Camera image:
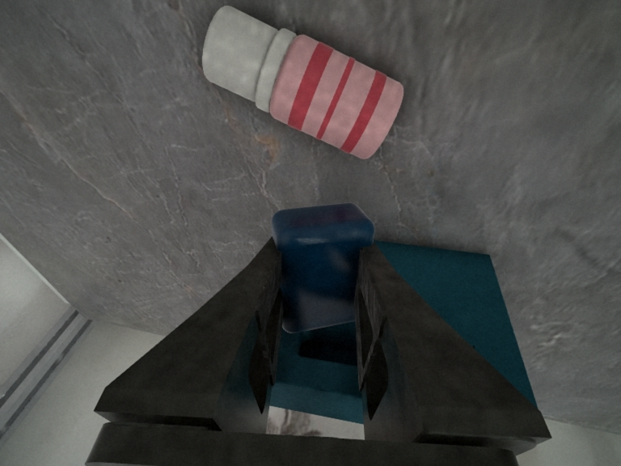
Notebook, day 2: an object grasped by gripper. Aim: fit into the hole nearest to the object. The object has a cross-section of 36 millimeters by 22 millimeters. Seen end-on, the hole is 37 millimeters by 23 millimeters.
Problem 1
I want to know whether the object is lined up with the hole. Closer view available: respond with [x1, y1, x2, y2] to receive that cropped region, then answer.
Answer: [210, 200, 450, 440]
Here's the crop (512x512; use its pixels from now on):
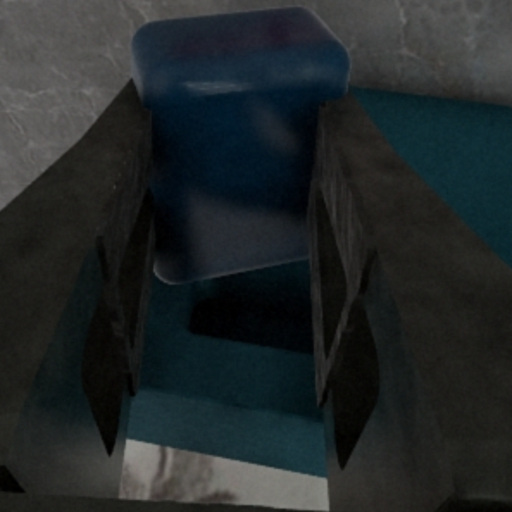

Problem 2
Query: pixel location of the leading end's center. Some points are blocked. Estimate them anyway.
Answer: (231, 241)

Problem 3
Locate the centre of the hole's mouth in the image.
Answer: (263, 294)

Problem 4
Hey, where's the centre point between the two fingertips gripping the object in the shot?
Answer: (237, 97)

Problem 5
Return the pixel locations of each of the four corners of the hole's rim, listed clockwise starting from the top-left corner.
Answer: (193, 237), (348, 261), (345, 360), (172, 330)

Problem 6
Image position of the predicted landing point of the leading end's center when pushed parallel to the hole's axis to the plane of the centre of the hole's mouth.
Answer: (229, 281)

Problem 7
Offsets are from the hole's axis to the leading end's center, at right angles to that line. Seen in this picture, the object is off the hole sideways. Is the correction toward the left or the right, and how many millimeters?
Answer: Toward the right, 8 mm

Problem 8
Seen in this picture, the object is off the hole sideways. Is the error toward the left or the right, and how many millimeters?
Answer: Toward the left, 8 mm

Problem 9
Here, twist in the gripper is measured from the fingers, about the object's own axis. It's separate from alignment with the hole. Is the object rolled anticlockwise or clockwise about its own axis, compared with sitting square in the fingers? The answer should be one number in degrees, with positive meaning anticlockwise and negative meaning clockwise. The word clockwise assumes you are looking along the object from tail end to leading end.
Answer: 18

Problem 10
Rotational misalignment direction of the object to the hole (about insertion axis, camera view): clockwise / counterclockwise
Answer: counterclockwise

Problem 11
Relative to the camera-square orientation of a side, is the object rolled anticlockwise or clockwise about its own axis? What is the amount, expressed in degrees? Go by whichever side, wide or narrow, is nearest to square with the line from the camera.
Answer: anticlockwise, 18 deg

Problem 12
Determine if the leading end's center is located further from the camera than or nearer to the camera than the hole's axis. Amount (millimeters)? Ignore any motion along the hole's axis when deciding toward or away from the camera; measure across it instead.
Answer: further, 2 mm

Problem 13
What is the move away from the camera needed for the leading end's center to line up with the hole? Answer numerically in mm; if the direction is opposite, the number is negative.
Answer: -2

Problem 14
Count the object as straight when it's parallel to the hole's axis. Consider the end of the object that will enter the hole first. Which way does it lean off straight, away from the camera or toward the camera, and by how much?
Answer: Toward the camera, 14°

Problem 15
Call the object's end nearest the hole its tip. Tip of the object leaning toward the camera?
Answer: Yes

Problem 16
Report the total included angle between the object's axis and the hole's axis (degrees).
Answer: 14 deg
